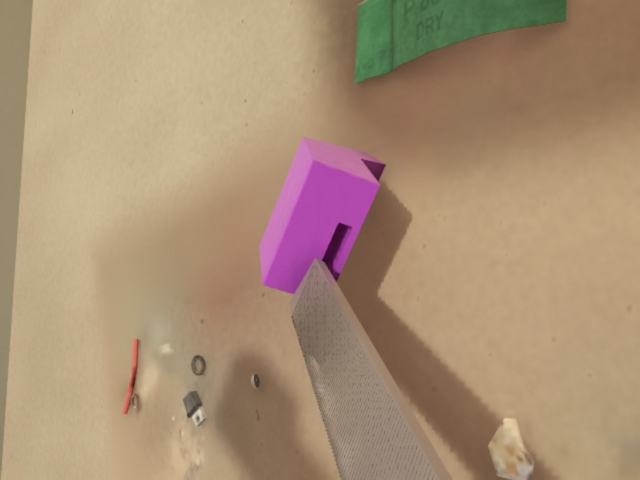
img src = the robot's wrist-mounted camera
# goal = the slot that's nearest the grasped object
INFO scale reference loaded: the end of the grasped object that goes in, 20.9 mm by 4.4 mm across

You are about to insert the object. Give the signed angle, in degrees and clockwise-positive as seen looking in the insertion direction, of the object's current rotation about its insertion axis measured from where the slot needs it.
+10°

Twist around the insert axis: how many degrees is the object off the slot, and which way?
10°, clockwise

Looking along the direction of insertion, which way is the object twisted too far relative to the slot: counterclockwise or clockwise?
clockwise

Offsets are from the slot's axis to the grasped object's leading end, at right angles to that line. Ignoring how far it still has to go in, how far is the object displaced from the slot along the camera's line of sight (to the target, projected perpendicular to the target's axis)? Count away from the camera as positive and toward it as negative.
+7.4 mm

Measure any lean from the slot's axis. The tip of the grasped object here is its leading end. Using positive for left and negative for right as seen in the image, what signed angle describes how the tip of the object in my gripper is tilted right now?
4°

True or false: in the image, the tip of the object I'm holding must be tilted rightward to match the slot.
True

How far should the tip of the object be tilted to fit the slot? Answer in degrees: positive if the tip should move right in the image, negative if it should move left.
+4°

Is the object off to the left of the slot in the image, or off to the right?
It's off to the left.

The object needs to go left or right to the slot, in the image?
Right

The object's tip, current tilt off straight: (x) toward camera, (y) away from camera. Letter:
y
